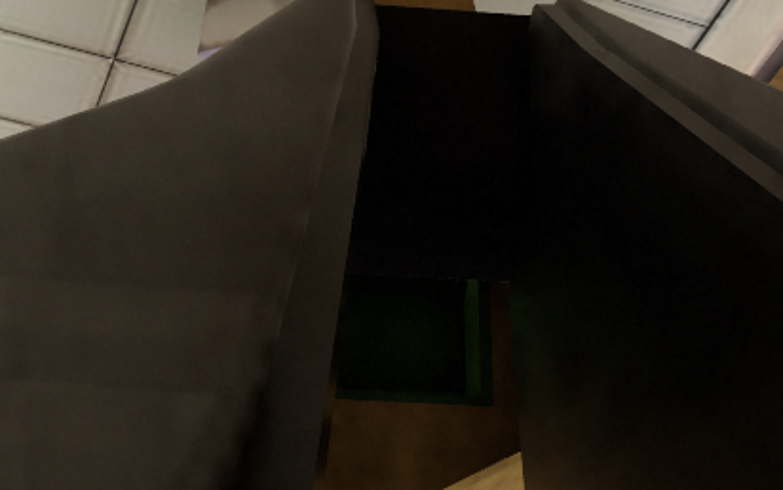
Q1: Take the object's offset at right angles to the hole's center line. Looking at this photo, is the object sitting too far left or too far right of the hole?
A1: It's sitting too far right.

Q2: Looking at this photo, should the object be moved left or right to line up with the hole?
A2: It should be moved left.

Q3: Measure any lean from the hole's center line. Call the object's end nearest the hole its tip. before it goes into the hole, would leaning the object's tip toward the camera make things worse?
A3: no

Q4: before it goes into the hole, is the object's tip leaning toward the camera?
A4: no

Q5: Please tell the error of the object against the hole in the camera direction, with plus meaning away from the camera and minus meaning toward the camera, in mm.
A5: +4.5 mm

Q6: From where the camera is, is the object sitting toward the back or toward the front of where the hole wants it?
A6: back
